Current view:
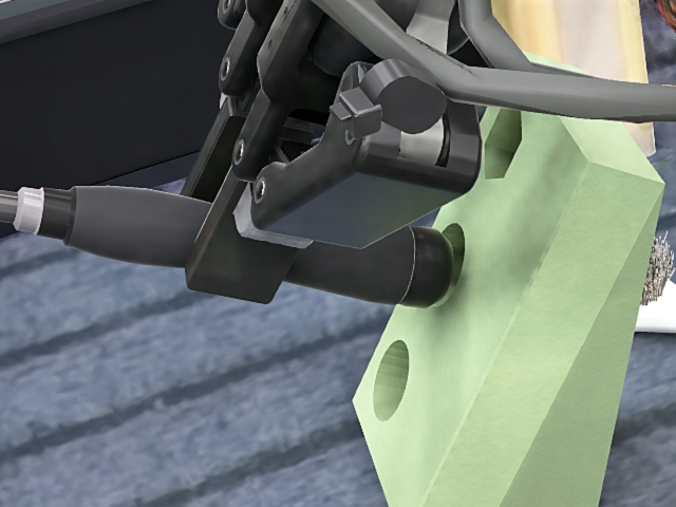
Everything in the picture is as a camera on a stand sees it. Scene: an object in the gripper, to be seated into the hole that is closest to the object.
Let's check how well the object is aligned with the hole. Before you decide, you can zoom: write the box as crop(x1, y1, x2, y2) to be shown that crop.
crop(220, 90, 490, 360)
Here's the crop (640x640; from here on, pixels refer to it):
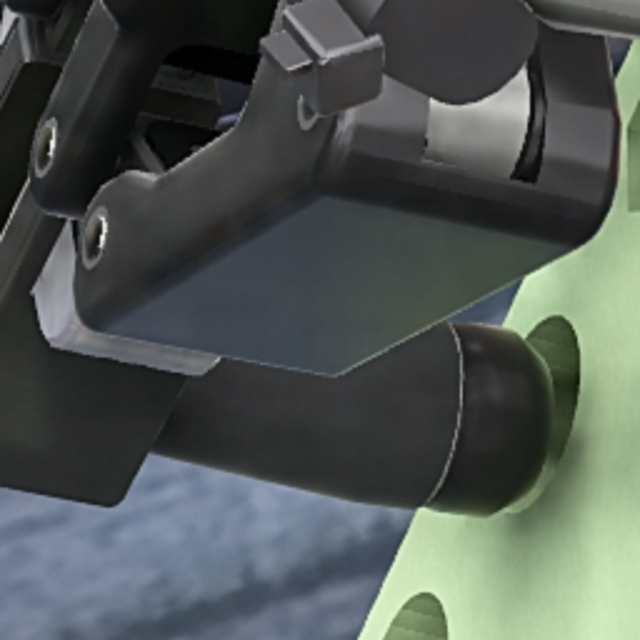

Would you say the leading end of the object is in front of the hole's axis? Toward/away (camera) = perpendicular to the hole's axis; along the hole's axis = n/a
Yes

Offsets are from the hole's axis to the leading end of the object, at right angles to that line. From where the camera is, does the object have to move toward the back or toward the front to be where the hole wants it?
back

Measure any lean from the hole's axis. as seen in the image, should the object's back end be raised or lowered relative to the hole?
it should be raised.

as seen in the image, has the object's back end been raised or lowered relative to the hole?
it's been lowered.

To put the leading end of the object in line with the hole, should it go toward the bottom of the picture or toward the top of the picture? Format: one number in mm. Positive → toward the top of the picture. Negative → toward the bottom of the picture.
1.5

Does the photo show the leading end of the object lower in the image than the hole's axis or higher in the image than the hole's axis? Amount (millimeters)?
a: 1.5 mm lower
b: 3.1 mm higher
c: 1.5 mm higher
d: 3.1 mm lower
a

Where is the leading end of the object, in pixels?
(537, 429)

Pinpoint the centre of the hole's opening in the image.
(533, 414)

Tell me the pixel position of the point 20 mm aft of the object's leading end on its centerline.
(365, 404)

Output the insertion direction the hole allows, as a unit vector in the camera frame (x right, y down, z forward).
[0.91, 0.24, 0.34]

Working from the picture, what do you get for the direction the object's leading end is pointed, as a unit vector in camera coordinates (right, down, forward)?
[0.94, 0.14, 0.32]

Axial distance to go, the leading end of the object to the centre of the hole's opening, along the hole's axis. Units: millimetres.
1.7 mm

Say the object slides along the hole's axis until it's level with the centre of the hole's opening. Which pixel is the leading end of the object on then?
(551, 433)

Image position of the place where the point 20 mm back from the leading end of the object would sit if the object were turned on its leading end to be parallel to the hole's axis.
(370, 385)
